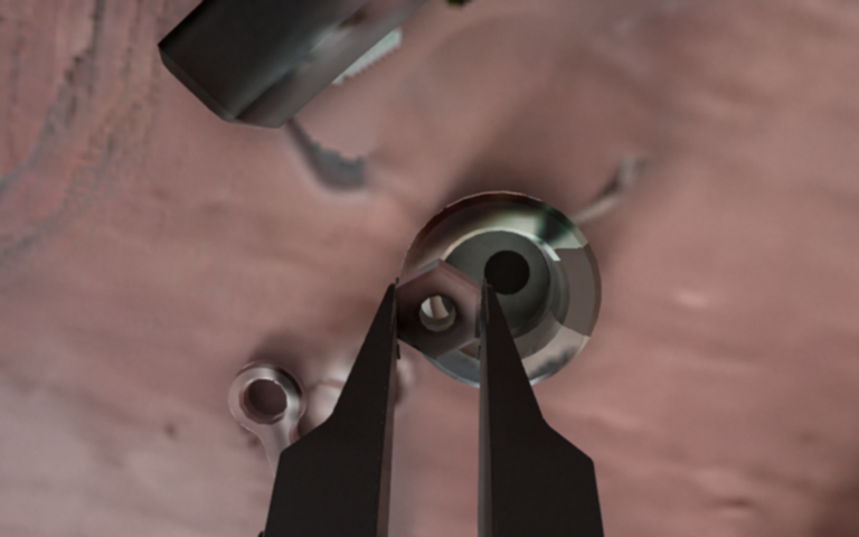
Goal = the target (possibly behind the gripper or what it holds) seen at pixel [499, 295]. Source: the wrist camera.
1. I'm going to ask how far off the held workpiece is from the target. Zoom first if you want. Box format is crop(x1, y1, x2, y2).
crop(220, 107, 650, 537)
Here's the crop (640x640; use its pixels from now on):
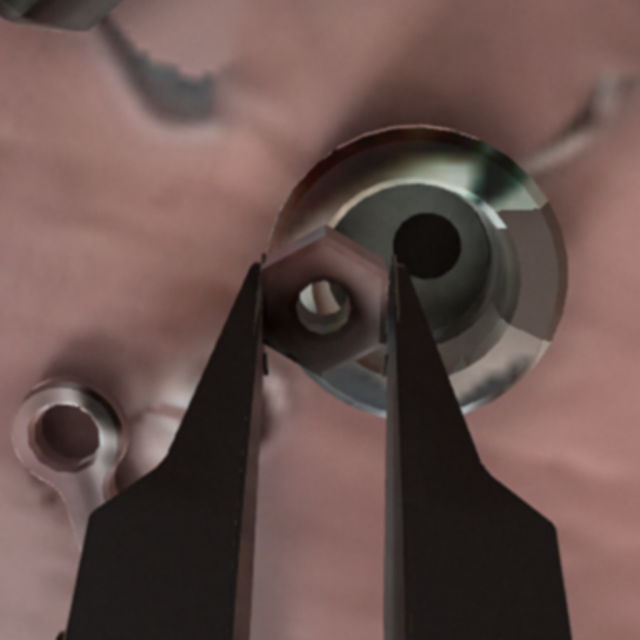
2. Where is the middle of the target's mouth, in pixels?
[415, 280]
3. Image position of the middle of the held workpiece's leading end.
[323, 289]
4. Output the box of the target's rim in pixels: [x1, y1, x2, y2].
[314, 179, 518, 377]
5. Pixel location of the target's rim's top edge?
[417, 179]
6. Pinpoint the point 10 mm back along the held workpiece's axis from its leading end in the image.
[323, 309]
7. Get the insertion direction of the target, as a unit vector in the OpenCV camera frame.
[0.10, -0.17, 0.98]
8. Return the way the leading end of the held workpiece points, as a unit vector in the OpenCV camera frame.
[0.02, -0.16, 0.99]
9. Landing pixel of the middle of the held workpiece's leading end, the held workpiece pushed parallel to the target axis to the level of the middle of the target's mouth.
[327, 279]
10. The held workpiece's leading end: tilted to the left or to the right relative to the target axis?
left
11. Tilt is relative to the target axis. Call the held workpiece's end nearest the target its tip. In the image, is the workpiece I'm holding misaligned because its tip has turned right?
No
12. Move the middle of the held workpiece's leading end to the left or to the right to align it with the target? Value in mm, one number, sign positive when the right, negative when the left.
11.0
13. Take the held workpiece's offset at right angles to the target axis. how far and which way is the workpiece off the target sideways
11.0 mm left
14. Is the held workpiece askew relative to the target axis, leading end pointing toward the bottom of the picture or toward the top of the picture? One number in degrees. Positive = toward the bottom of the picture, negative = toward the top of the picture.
0
